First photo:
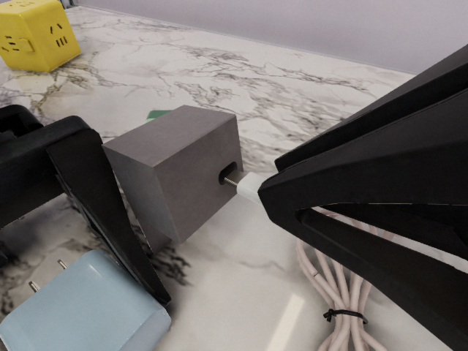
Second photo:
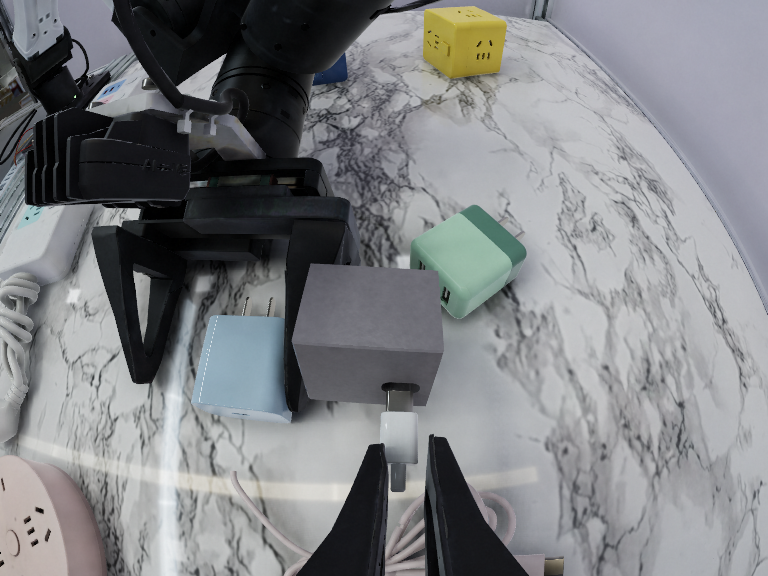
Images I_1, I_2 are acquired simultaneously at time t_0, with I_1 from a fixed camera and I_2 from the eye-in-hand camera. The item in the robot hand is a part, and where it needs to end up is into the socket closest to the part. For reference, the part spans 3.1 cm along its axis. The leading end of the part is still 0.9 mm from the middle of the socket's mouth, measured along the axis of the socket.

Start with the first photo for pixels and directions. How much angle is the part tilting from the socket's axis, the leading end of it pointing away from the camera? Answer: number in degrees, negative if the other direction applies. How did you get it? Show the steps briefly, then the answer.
If it were straight, the part would be seen about 55° from end-on
It's seen about 60° from end-on
Its tail end leans 60 - 55 = 5° away from the camera, so its leading end points towards the camera
Answer: -5
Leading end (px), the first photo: (230, 175)
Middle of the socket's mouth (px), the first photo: (228, 173)
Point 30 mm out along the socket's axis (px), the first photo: (296, 197)
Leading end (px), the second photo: (399, 391)
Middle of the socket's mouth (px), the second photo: (400, 388)
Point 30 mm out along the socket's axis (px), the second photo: (398, 484)
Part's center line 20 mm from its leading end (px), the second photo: (398, 456)
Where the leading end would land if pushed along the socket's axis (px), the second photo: (399, 389)
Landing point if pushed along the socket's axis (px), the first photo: (228, 175)
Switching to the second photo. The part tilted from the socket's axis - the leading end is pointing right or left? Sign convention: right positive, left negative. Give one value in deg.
0
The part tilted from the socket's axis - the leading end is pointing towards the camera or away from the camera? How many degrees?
7° towards
